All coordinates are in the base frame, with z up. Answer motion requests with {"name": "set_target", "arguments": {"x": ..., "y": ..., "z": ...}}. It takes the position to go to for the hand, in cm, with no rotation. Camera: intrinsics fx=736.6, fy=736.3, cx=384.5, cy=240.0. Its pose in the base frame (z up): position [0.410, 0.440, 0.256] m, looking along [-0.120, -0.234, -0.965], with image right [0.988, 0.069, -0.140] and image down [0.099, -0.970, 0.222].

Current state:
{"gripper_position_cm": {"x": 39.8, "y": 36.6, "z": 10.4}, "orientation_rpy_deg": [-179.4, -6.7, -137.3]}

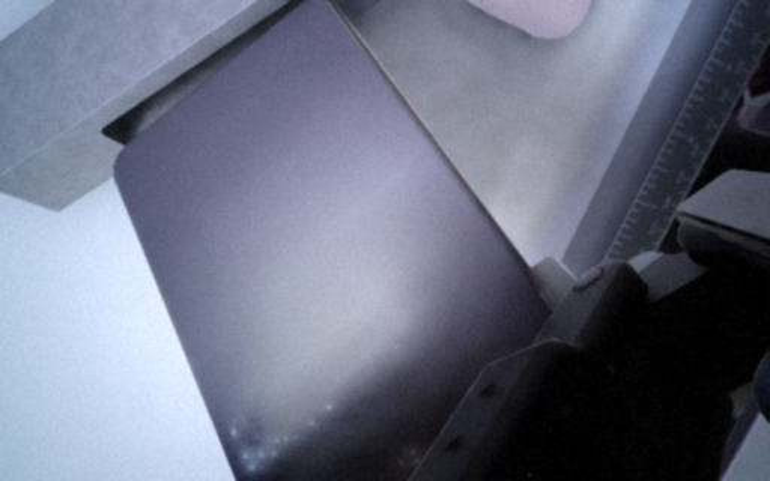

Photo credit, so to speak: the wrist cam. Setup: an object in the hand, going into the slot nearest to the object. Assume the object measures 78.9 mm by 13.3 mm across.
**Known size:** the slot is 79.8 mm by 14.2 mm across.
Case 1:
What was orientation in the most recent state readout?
[-179.4, -6.7, -137.3]
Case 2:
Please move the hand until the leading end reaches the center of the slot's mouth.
{"name": "set_target", "arguments": {"x": 39.4, "y": 37.0, "z": 9.6}}
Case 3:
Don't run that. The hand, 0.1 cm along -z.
{"name": "set_target", "arguments": {"x": 39.8, "y": 36.6, "z": 10.3}}
